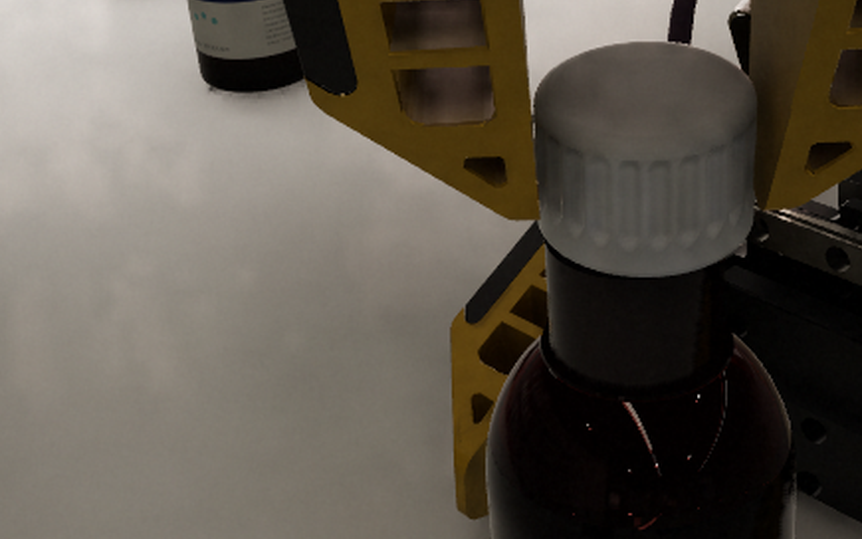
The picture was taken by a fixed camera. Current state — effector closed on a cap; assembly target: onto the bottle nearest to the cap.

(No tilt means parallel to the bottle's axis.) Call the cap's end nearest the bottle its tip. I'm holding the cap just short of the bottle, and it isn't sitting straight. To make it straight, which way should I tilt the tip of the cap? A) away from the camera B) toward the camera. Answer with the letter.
B
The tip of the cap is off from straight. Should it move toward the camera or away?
toward
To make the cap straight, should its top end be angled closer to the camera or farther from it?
It should be angled farther from the camera.
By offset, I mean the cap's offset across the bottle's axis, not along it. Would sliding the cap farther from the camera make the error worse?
No
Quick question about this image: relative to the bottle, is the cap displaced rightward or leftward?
It's displaced rightward.
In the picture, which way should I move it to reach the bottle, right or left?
left
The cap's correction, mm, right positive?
-1.6 mm
